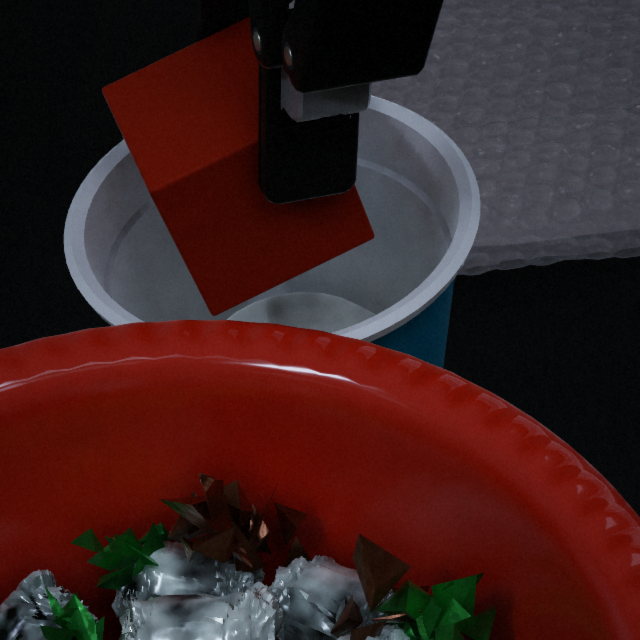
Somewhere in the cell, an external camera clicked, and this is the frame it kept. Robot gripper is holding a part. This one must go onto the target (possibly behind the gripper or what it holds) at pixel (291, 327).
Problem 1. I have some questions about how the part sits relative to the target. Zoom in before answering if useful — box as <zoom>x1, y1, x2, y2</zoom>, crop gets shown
<zoom>90, 0, 470, 380</zoom>
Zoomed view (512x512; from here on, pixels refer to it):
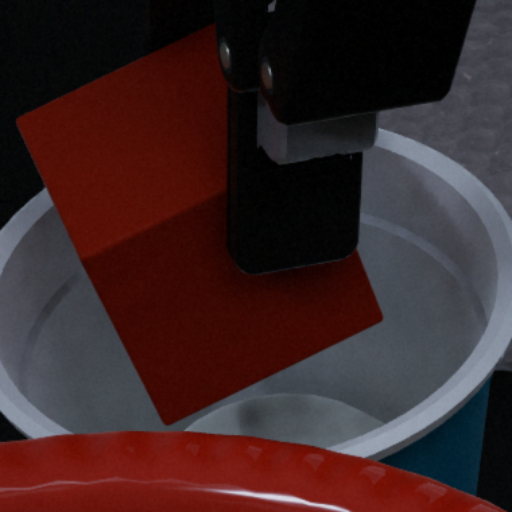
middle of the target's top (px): [271, 441]
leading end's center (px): [237, 303]
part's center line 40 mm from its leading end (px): [166, 146]
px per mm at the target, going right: 5.2
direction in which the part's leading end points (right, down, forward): [0.29, 0.65, 0.71]
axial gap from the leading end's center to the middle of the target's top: 31.4 mm
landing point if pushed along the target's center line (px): [255, 426]
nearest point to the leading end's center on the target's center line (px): [254, 319]

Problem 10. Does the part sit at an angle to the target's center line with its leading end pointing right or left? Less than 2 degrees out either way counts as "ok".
right

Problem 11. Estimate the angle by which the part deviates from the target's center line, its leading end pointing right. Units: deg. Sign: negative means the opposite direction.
12

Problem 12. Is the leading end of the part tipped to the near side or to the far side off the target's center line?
far side

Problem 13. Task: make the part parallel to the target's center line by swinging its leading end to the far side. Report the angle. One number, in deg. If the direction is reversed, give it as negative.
-2

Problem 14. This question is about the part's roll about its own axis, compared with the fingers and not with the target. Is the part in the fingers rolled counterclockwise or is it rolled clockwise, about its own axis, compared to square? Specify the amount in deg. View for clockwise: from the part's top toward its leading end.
clockwise, 1 degree

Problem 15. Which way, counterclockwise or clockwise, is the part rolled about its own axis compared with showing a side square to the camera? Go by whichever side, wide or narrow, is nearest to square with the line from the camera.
counterclockwise

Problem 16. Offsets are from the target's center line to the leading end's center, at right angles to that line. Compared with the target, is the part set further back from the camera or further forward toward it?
Further back

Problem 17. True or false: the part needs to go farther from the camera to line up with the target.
False
